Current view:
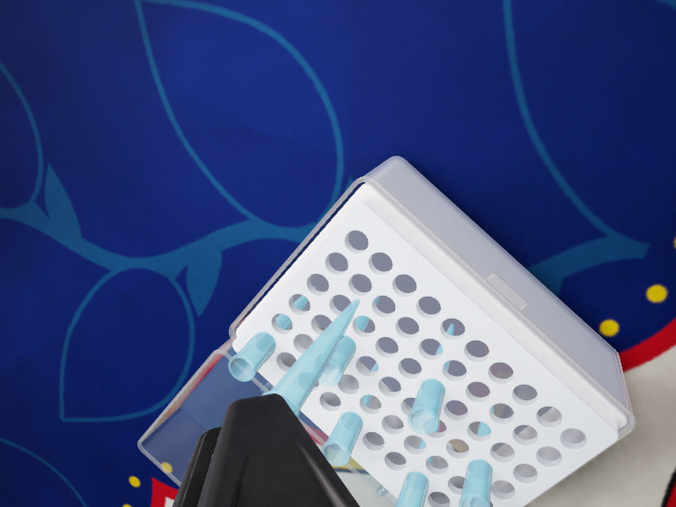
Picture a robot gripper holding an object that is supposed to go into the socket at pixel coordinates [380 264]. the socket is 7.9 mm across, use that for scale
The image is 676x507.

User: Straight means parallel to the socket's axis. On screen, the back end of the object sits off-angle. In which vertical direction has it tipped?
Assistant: Down
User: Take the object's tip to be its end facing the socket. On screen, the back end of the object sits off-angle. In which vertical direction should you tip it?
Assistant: Up
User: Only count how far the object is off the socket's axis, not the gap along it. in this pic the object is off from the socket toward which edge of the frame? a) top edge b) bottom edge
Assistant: a
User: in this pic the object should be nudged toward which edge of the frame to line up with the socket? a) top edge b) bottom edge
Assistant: b
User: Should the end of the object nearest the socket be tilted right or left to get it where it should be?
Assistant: left
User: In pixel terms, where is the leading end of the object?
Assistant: (357, 300)
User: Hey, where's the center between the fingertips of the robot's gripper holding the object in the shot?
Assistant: (236, 415)
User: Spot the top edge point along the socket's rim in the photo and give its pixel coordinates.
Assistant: (380, 252)
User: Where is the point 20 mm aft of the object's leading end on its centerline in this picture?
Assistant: (332, 335)
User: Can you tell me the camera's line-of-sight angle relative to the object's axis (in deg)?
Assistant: 31
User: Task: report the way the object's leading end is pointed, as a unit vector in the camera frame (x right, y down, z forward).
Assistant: [0.33, -0.36, 0.88]
